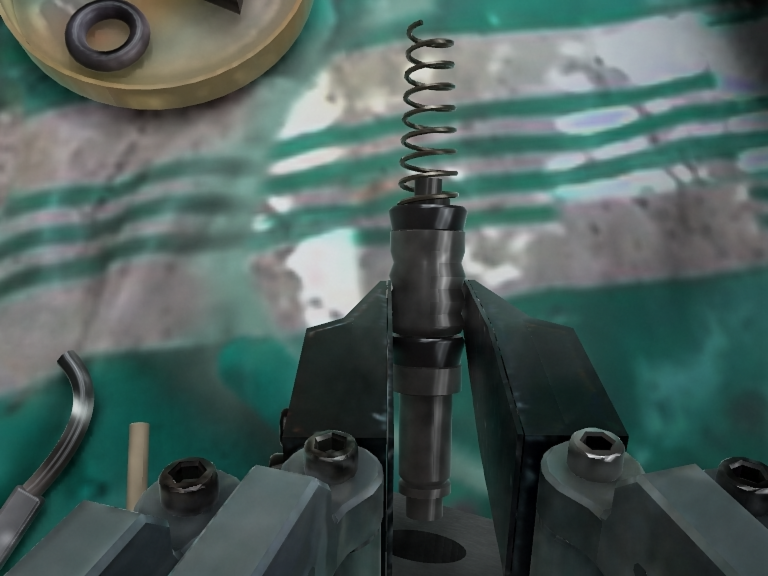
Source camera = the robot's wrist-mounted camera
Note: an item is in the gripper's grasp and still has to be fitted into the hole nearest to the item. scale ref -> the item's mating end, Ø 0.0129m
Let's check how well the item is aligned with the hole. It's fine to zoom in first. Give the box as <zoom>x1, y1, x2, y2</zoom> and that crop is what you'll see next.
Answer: <zoom>210, 126, 660, 576</zoom>
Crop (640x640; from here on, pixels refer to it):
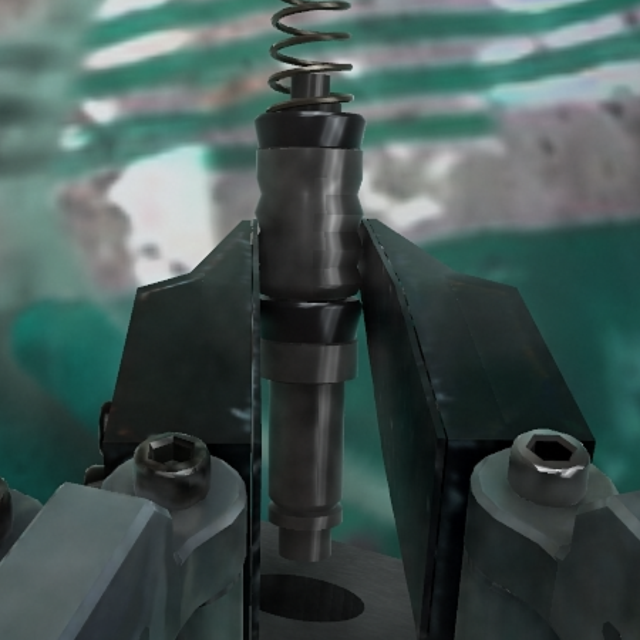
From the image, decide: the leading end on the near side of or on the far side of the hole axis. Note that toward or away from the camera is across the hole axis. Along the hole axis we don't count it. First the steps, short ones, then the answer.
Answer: Leading end at [304, 552], hole at [299, 596]
Gap along the axis ≈ 6.2 mm
Pushed straight in, it lands at [298, 601]
Its miss has a component of 4.5 px to the near side
Scale that way ≈ 2.61 px/mm
Offset = 4.5 / 2.61 = 1.7 mm
=> near side
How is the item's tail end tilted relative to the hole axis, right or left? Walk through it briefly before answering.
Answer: Leading end at [304, 552]
50 mm back along its center line: [309, 162]
If it were straight, that would be at [352, 166]
The difference has a component of 43.2 px left
At about 7.84 px/mm, that's 43.2 / 7.84 = 5.5 mm
Its tail end leans asin(5.5 / 50) = 6° that way, so its leading end points right
=> left
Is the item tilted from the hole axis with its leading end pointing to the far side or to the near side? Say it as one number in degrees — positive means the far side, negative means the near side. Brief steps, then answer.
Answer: If it were straight, the item would be seen about 74° from end-on
It's seen about 71° from end-on
Its tail end leans 74 - 71 = 3° to the near side, so its leading end points to the far side
=> +3
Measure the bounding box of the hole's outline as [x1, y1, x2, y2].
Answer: [234, 573, 364, 622]
